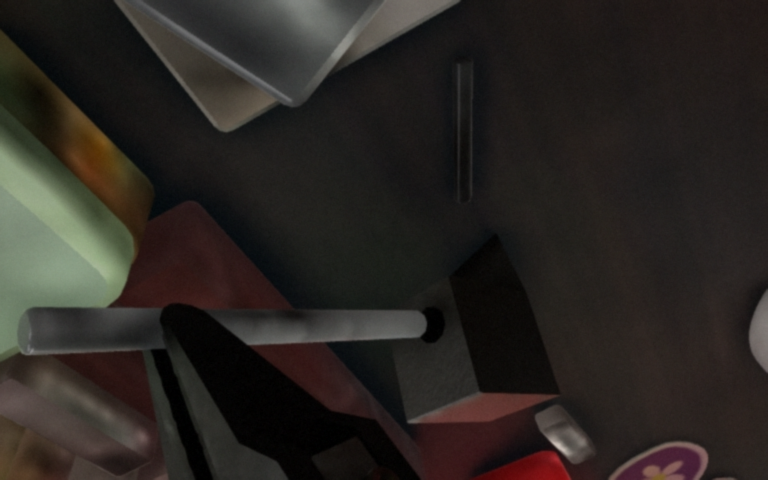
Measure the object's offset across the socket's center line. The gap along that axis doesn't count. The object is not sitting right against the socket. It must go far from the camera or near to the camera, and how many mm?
Near to the camera, by 2.4 mm.

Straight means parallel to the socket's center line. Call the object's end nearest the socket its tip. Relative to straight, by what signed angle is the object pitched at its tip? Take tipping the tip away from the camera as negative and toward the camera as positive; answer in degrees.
-6.3°

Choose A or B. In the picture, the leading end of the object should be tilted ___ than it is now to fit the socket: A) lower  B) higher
A

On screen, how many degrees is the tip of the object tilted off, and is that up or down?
5.4°, up

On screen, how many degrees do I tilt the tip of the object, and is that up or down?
5.4°, down
